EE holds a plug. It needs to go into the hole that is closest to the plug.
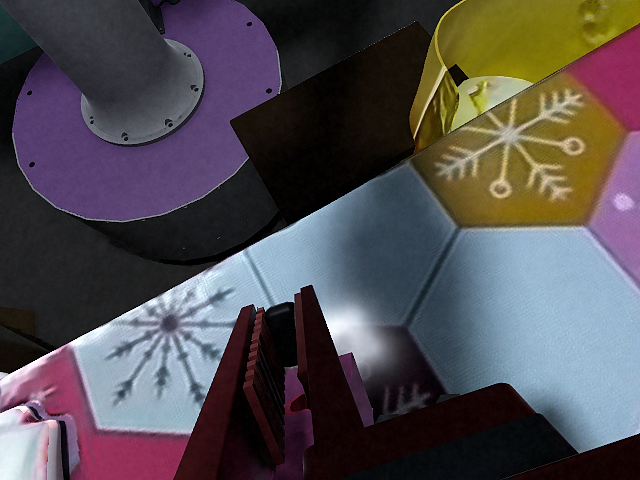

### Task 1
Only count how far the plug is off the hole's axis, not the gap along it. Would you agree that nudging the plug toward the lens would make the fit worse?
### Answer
Yes
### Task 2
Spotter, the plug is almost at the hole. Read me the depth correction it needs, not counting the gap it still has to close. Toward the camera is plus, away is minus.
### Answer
-4.2 mm
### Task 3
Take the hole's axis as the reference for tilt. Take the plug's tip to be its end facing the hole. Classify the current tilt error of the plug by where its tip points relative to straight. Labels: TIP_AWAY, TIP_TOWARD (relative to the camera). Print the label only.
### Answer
TIP_AWAY
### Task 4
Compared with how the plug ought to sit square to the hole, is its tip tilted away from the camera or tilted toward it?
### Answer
Away from the camera
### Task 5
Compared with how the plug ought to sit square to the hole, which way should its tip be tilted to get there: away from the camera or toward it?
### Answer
Toward it
